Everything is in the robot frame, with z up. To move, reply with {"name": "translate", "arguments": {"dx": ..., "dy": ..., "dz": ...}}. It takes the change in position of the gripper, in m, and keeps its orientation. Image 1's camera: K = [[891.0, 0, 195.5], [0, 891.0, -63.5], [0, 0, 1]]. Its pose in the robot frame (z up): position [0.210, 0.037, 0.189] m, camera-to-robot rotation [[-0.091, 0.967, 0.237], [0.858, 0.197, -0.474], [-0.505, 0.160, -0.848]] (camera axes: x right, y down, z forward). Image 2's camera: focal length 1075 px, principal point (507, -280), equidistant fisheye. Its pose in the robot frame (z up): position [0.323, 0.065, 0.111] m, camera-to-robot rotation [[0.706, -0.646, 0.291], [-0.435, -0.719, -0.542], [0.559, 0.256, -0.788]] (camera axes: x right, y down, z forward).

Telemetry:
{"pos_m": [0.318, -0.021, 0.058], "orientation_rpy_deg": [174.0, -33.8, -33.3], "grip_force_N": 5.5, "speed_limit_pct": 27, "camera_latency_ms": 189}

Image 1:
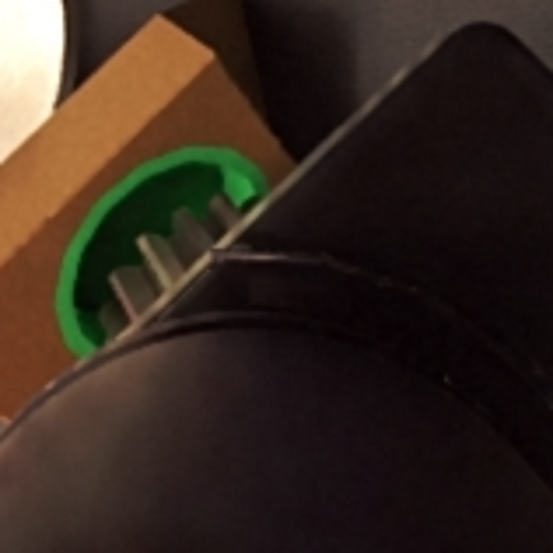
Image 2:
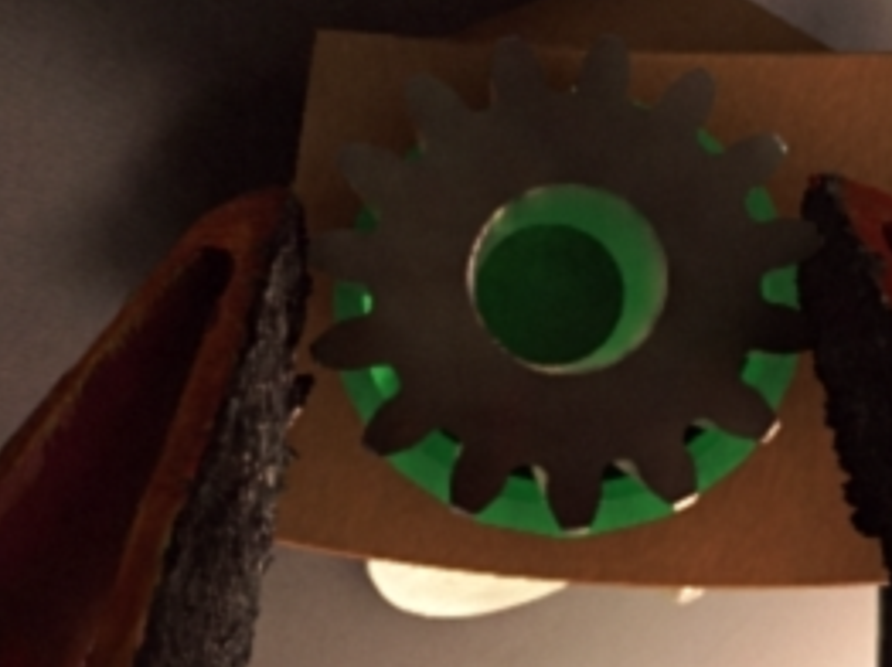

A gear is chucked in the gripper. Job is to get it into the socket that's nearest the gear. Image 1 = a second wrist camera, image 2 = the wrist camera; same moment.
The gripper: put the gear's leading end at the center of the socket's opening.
{"name": "translate", "arguments": {"dx": -0.001, "dy": -0.007, "dz": -0.001}}
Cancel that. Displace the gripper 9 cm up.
{"name": "translate", "arguments": {"dx": 0.000, "dy": 0.000, "dz": 0.090}}
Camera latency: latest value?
189 ms
